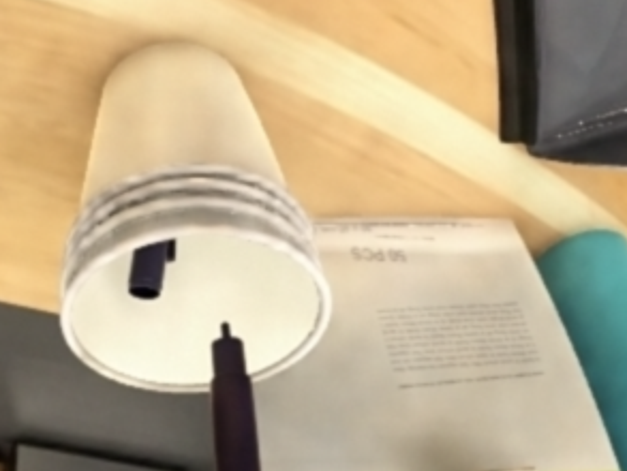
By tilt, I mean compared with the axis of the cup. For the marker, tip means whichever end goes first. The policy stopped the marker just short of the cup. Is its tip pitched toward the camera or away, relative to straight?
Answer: Its tip is pitched toward the camera.
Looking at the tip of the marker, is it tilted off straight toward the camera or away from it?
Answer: Toward
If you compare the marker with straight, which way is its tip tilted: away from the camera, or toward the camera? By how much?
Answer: Toward the camera, 4 degrees
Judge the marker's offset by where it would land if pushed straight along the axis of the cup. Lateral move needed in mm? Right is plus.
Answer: -8.0 mm
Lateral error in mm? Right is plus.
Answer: 8.0 mm
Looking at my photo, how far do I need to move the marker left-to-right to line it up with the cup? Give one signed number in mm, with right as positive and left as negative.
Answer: -8.0 mm
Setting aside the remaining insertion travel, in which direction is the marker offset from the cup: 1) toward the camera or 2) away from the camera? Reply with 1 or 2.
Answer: 1
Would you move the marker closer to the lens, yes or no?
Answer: No
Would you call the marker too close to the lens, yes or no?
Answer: Yes
